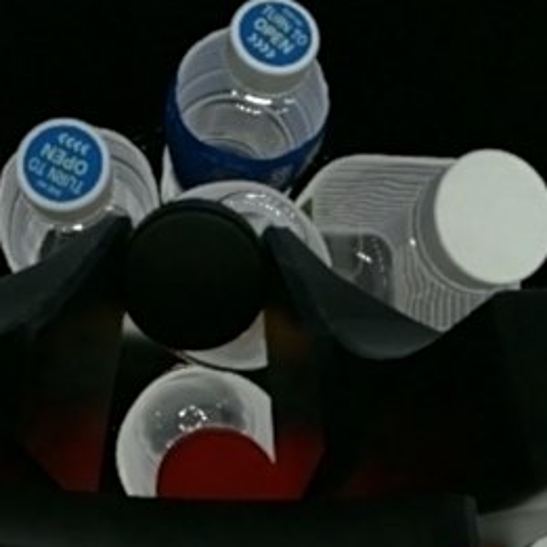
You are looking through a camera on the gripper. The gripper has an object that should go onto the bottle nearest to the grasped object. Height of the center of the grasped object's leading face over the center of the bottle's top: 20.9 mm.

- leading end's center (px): [194, 268]
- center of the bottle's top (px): [255, 239]
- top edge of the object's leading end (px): [193, 197]
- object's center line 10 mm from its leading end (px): [192, 280]
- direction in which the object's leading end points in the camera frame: [0.00, -0.04, 1.00]
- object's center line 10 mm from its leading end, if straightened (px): [195, 261]
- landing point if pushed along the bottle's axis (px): [191, 280]
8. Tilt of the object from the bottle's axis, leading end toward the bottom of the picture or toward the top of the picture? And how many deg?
up, 22.5°
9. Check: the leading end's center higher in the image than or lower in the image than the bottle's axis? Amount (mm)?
lower, 10.1 mm
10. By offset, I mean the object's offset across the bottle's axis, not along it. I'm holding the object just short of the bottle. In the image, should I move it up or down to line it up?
up
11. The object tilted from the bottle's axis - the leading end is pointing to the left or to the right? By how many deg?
right, 3.4°
